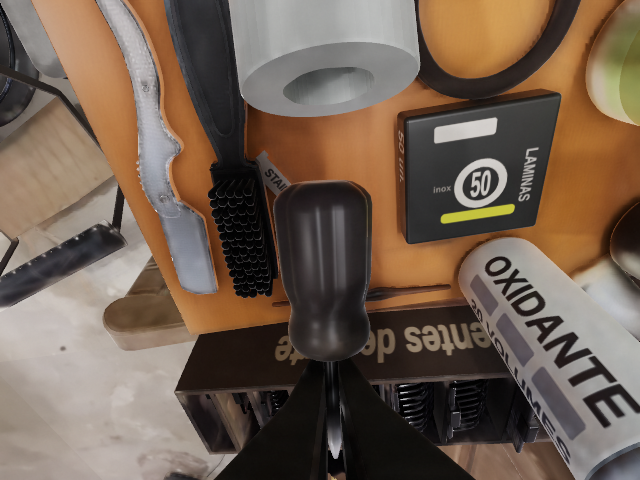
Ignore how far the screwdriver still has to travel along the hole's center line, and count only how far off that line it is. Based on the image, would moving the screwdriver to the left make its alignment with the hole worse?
Yes

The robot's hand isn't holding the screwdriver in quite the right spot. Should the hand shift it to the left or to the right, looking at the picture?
It should shift it to the right.

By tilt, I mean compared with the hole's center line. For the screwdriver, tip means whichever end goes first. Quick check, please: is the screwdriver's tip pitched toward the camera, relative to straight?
Yes

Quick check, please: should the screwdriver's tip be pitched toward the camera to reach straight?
No

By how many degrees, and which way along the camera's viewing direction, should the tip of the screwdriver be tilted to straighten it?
10° away from the camera

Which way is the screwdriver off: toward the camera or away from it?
Toward the camera, 11 mm.

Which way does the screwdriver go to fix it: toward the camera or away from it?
Away from the camera, 11 mm.

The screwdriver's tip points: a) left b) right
b

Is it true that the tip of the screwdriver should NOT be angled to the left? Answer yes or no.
no

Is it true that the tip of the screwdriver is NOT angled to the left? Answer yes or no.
yes
